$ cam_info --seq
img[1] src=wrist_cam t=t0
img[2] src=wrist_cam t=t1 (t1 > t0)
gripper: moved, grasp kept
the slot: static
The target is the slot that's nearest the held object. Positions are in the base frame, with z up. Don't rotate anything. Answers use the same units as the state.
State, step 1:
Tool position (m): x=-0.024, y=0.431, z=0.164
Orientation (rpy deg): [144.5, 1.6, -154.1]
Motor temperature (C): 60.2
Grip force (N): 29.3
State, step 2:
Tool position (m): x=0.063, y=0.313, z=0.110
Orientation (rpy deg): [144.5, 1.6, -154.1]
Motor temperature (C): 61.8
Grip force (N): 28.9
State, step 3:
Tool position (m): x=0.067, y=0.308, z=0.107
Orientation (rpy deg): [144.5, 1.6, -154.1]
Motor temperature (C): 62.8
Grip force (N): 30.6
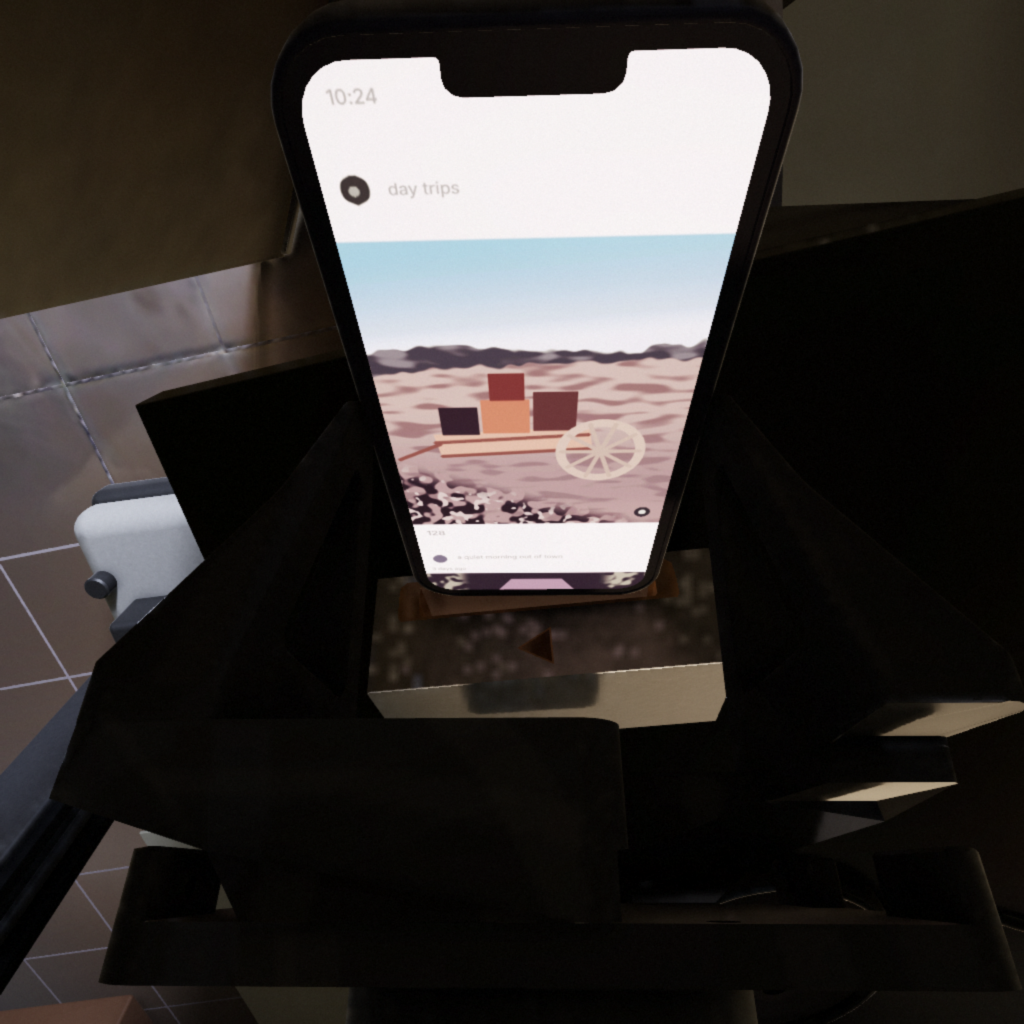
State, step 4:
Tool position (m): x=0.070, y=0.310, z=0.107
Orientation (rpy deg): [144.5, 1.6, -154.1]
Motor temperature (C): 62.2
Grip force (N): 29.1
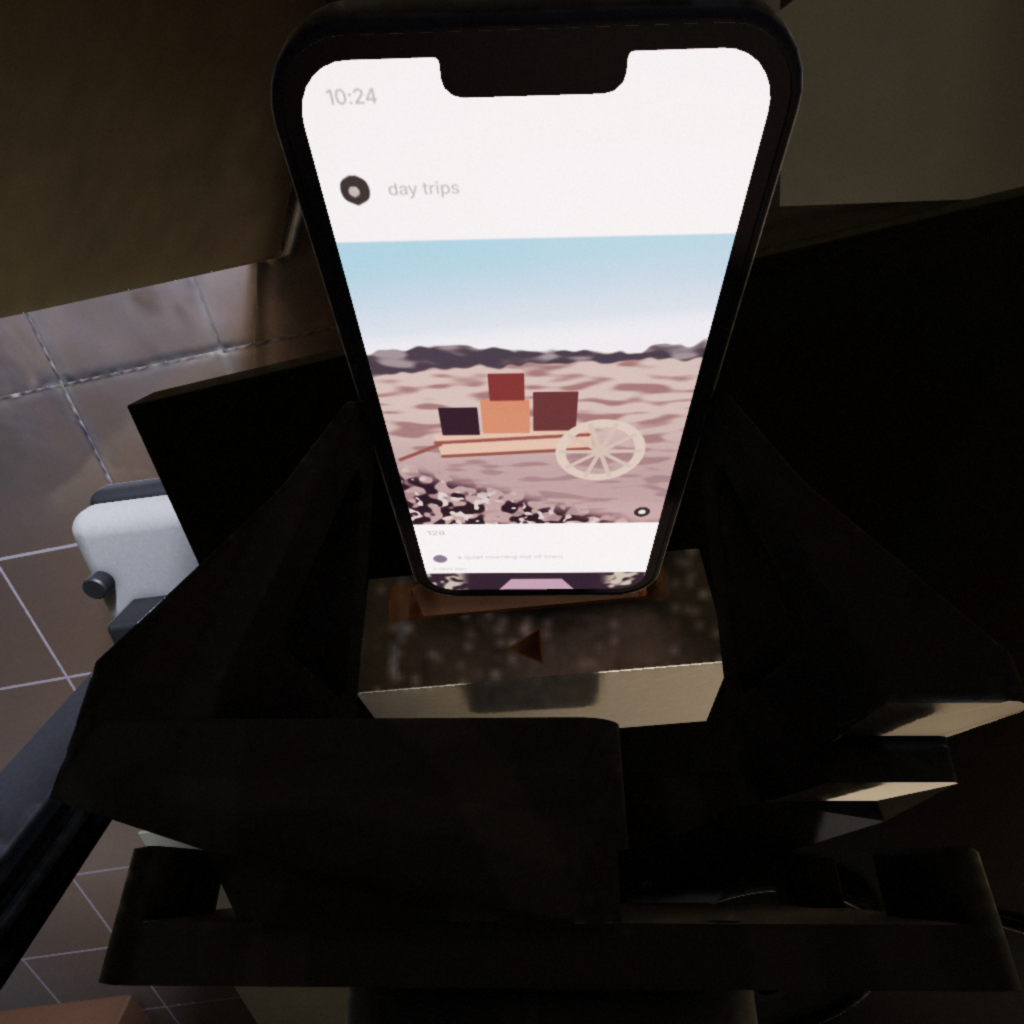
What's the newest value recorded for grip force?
29.1 N
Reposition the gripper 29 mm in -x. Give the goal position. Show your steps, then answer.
Now at x=0.070, y=0.310, z=0.107
Move by x=-0.029, y=0.000, z=0.000
x: 0.070 - 0.029 = 0.041
y: 0.310 + 0.000 = 0.310
z: 0.107 + 0.000 = 0.107
So: x=0.041, y=0.310, z=0.107
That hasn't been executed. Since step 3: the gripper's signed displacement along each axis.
x=0.003, y=0.002, z=0.000
